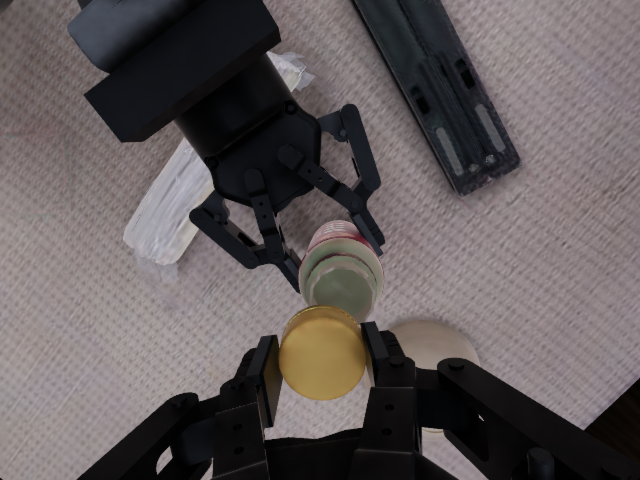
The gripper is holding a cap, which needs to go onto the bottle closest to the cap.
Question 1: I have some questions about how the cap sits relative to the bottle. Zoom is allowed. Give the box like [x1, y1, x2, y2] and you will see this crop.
[230, 180, 490, 440]
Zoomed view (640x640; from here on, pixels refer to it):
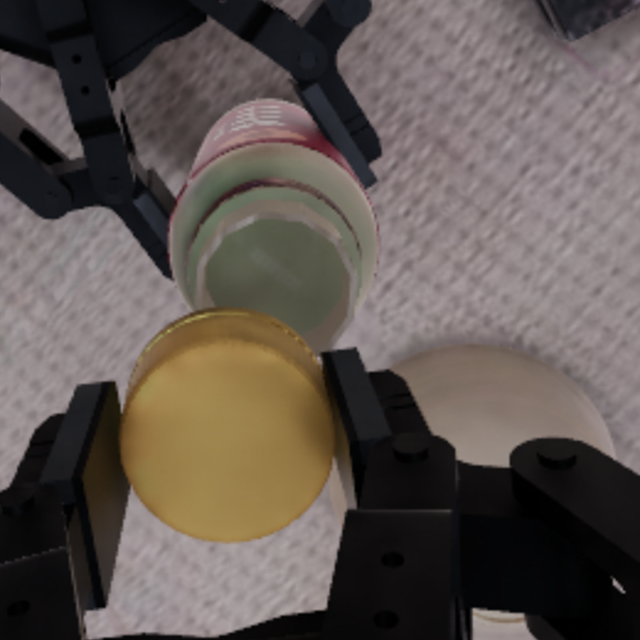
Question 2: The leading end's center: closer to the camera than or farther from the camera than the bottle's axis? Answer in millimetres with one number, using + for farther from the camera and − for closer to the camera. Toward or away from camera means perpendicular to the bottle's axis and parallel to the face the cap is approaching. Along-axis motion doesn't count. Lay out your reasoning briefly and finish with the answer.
Leading end at [227, 403], bottle at [276, 292]
Gap along the axis ≈ 11.3 mm
Pushed straight on, it lands at [229, 379]
Its miss has a component of 88.6 px farther from the camera
Scale that way ≈ 4.59 px/mm
Offset = 88.6 / 4.59 = 19.3 mm
So: 19.3
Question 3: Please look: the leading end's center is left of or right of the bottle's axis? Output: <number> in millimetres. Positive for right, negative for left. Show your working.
Leading end at [227, 403], bottle at [276, 292]
Gap along the axis ≈ 11.3 mm
Pushed straight on, it lands at [229, 379]
Its miss has a component of 45.4 px left
Scale that way ≈ 4.79 px/mm
Offset = 45.4 / 4.79 = 9.5 mm
So: -9.5
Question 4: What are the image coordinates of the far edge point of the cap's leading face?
[226, 497]
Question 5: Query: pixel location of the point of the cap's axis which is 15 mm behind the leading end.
[227, 438]
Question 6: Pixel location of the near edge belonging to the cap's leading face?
[228, 305]
